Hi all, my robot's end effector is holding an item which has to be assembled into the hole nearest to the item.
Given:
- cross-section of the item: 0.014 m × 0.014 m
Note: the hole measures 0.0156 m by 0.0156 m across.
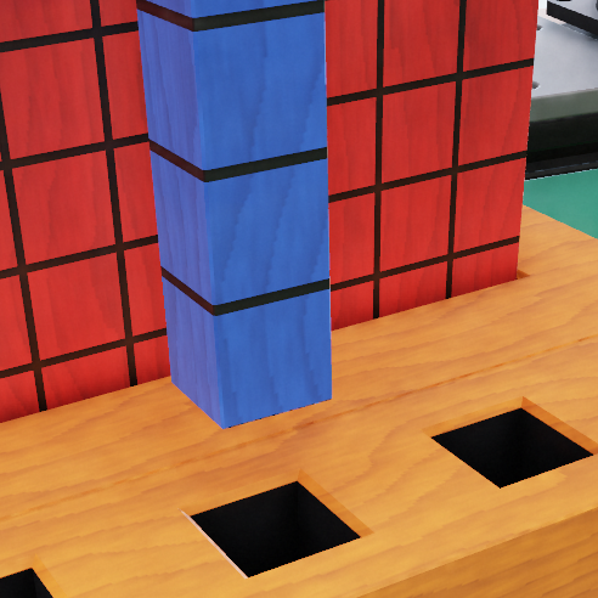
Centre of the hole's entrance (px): (274, 520)
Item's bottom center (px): (250, 391)
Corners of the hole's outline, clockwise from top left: (183, 508), (298, 471), (368, 532), (247, 575)
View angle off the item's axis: 63.9 degrees
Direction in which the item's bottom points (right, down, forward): [0.04, 0.84, 0.54]
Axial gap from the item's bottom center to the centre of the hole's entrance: 16.1 mm
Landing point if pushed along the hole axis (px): (256, 508)
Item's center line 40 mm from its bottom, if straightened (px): (234, 28)
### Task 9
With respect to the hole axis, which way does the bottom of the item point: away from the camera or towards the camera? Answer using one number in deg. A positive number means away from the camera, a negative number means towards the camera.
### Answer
-1.8
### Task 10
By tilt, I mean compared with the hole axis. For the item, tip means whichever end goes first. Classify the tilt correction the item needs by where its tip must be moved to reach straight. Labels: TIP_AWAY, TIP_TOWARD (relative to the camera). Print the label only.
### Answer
TIP_AWAY
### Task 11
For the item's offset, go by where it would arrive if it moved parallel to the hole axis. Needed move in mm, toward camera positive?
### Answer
2.7 mm
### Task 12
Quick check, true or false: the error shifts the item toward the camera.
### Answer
False
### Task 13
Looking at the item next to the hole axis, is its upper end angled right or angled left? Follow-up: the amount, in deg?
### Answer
Left, 0.6 degrees
